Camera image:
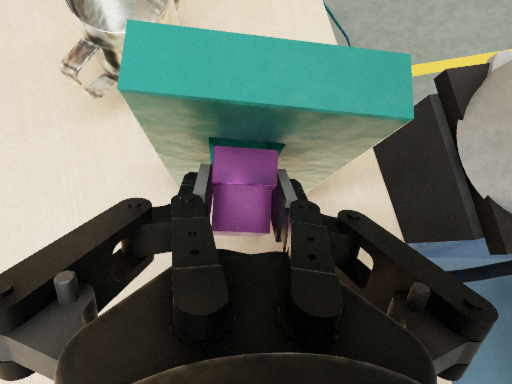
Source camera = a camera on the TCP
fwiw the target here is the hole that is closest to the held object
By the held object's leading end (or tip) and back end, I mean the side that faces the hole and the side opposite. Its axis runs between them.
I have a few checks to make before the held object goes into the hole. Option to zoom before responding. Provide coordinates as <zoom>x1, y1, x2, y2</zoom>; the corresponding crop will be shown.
<zoom>170, 100, 350, 280</zoom>
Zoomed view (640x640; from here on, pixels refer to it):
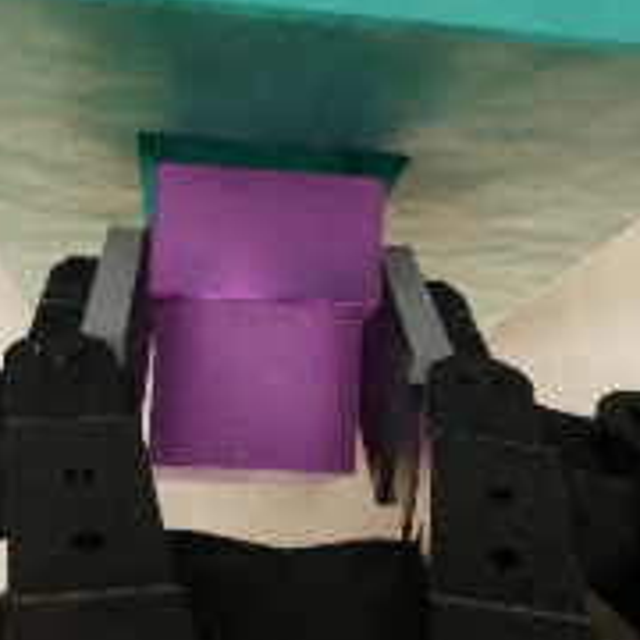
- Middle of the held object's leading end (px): (254, 229)
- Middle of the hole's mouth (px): (256, 218)
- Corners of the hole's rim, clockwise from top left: (136, 130), (413, 155), (337, 277), (147, 262)
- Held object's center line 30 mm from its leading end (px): (245, 417)
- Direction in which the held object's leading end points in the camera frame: [0.04, -0.98, 0.17]
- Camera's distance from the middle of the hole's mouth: 17.9 cm
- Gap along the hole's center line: 1.0 mm
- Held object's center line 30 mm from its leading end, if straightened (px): (243, 417)
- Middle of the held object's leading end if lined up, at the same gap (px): (256, 224)
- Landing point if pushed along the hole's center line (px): (255, 223)

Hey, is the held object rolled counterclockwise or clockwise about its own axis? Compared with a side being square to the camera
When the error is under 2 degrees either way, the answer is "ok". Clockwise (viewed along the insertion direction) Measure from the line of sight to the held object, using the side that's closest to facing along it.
Clockwise

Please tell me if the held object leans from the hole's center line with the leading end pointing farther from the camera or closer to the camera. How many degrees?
Closer, 1 degree

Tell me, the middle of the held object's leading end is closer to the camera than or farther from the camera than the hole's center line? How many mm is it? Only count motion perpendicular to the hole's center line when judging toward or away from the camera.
Farther, 2.8 mm
